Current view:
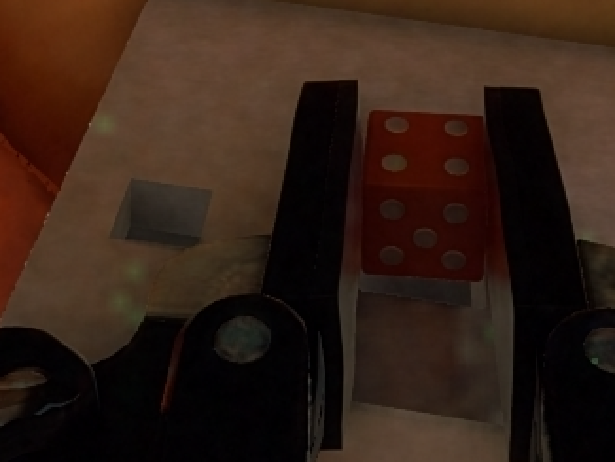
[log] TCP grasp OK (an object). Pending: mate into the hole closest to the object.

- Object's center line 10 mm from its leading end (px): (425, 176)

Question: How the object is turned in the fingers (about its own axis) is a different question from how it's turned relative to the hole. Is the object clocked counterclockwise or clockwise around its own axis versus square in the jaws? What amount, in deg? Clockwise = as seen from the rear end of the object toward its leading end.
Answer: 2° clockwise
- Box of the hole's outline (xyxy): [355, 200, 487, 310]

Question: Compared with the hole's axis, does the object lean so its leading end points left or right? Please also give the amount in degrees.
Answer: 7° right

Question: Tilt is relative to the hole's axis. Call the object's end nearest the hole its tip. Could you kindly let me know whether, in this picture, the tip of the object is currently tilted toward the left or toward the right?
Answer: The tip is tilted toward the right.
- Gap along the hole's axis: 4.0 mm
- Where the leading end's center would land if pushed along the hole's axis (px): (418, 260)

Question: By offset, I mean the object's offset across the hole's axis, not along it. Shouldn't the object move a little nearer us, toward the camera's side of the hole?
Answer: No
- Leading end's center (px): (423, 238)

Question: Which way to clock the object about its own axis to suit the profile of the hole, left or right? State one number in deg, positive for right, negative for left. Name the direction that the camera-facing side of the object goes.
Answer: +1
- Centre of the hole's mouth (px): (421, 252)
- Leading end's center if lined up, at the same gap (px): (426, 229)
